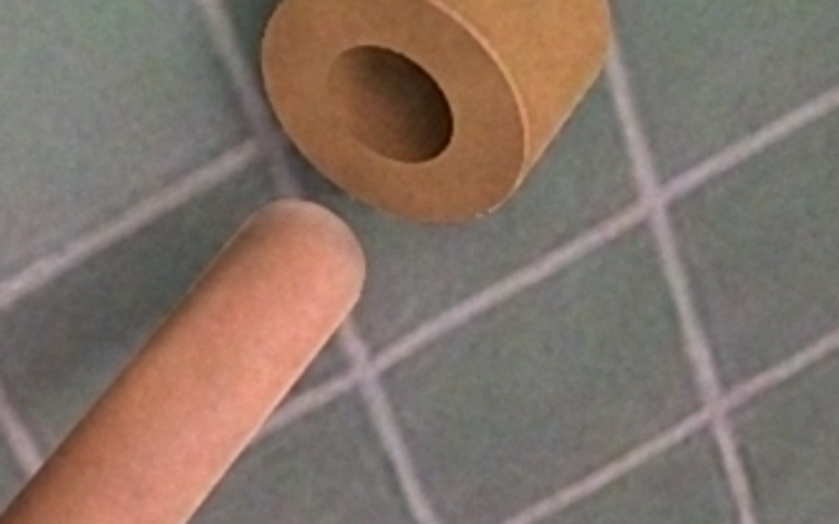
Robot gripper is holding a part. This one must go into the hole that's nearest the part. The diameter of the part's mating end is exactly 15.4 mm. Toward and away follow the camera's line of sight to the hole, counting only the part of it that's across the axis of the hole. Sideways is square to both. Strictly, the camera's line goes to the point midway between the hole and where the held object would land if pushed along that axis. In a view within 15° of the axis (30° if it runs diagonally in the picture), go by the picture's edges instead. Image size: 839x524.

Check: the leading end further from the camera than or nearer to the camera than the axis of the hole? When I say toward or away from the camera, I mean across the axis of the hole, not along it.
further

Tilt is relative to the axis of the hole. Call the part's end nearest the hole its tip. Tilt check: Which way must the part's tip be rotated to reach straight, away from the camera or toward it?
The tip must be rotated 5° toward the camera.

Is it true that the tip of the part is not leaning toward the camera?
Yes

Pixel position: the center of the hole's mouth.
(389, 105)

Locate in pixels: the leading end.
(317, 241)

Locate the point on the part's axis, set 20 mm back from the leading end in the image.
(231, 349)

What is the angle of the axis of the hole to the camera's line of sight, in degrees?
49°

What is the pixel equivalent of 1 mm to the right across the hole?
8.8

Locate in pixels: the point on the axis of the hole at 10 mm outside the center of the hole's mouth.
(346, 160)

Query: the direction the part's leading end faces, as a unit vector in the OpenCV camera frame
[0.52, -0.67, 0.52]

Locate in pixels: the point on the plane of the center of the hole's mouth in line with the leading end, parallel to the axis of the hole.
(381, 158)

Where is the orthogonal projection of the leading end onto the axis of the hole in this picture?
(323, 189)
